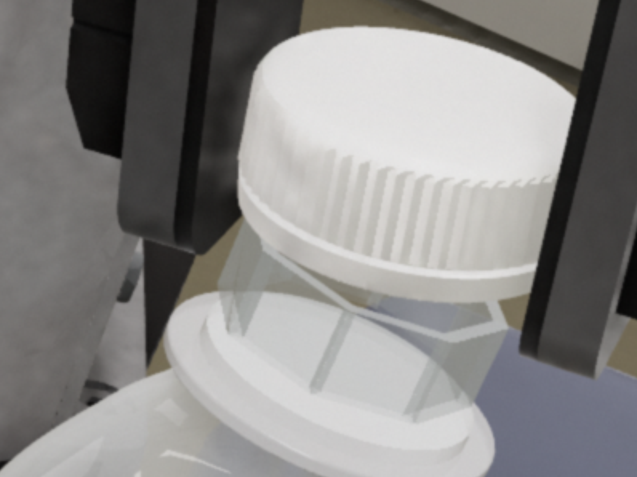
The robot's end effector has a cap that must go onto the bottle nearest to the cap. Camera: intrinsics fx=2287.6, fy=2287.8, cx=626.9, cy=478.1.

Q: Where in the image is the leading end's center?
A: [405, 220]
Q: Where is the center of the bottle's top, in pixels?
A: [379, 265]
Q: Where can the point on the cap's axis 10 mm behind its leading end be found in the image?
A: [425, 115]
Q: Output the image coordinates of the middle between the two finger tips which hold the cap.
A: [402, 199]
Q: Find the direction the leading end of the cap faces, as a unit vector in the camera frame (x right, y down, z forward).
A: [-0.22, 0.83, 0.51]
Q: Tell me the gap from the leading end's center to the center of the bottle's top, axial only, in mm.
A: 4
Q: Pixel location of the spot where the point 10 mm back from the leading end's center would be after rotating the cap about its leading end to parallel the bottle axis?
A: [450, 120]
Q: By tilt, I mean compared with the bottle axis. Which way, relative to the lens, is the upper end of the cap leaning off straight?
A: Toward the lens
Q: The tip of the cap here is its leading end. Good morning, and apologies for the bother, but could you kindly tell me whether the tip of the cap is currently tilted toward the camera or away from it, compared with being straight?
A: Away
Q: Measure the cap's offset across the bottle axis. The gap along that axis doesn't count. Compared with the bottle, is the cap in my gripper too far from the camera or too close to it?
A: It's too far from the camera.
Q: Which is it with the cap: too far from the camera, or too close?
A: Too far from the camera, 3 mm.
